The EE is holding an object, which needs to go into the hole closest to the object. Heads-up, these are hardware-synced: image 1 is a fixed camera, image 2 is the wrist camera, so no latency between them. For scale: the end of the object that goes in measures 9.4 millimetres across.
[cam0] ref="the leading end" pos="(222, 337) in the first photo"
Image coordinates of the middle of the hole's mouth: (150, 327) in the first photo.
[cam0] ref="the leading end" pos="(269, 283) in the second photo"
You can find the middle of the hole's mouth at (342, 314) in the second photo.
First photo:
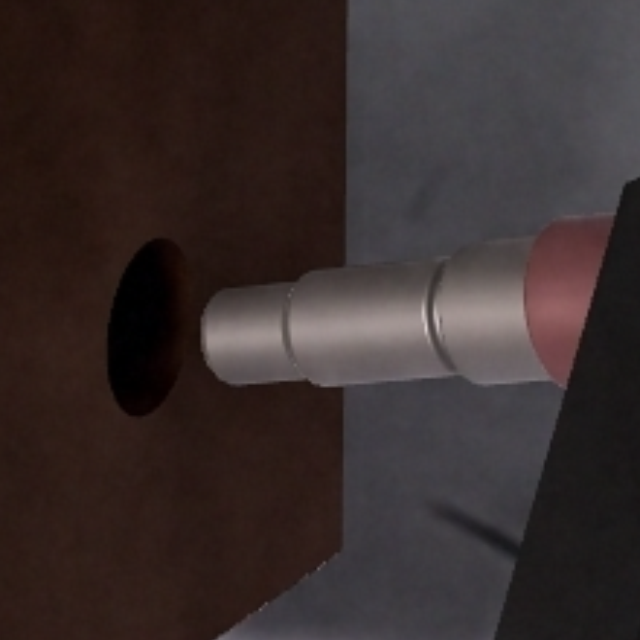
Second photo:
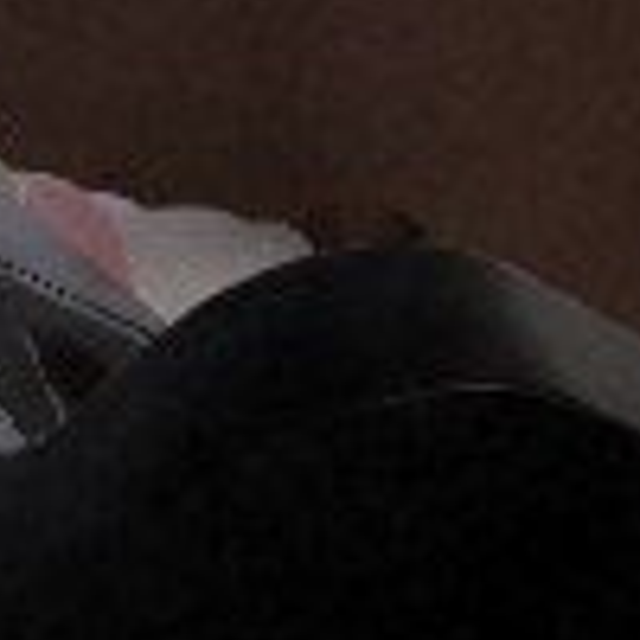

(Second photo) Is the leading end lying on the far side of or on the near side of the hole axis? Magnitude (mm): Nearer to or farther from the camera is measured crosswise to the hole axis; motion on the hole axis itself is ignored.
far side, 2.5 mm
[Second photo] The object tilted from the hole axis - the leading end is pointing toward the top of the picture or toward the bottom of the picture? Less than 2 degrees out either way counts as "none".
up
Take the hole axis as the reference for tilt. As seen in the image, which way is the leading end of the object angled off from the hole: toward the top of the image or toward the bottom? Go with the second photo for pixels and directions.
top
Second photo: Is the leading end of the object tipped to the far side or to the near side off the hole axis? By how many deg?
far side, 11.0 degrees
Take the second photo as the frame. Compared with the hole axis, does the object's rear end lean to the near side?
yes
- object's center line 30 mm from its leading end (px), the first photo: (535, 308)
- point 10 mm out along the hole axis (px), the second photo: (267, 276)
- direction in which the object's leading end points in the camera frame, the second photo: [0.38, 0.13, 0.91]
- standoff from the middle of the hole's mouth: 5.4 mm
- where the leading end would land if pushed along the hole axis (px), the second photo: (309, 303)
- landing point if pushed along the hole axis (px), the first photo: (164, 327)
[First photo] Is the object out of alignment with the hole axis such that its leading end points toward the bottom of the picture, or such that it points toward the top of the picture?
down
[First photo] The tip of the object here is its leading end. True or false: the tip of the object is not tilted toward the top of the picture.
True
